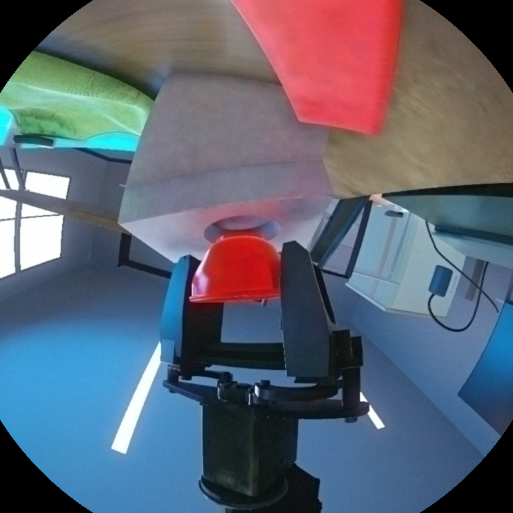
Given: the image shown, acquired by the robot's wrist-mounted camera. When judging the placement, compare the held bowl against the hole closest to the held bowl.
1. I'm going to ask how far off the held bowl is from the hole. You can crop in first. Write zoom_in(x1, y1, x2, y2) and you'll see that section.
zoom_in(160, 170, 310, 320)
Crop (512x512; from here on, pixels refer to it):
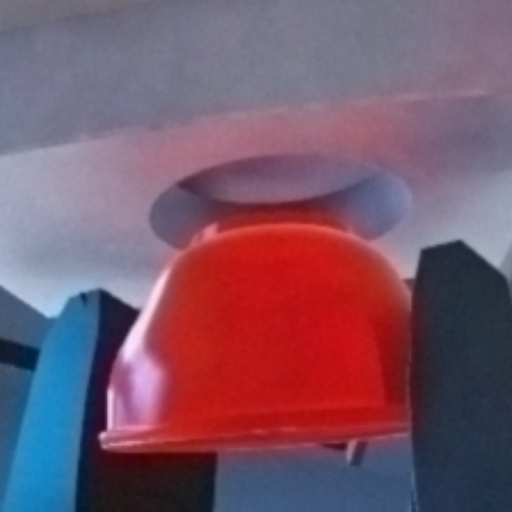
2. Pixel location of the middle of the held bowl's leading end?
(272, 240)
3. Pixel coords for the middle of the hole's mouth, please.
(280, 217)
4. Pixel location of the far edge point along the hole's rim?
(283, 261)
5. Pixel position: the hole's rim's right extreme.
(410, 207)
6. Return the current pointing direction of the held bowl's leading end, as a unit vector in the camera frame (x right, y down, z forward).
[-0.08, -0.97, 0.24]
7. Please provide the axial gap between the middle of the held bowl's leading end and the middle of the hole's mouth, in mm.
6.4
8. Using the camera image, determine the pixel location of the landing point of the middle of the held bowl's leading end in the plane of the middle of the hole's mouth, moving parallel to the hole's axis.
(269, 198)
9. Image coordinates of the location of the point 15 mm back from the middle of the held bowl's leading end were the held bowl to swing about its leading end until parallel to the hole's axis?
(280, 348)
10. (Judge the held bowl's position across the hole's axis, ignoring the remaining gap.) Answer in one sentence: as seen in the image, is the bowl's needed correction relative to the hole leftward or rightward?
Its needed correction is rightward.
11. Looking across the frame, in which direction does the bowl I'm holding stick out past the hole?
To the left.
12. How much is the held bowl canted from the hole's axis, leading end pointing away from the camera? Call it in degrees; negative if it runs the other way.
-3
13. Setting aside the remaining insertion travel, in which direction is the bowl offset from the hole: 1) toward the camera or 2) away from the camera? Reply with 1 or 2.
1
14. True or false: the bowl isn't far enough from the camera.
True
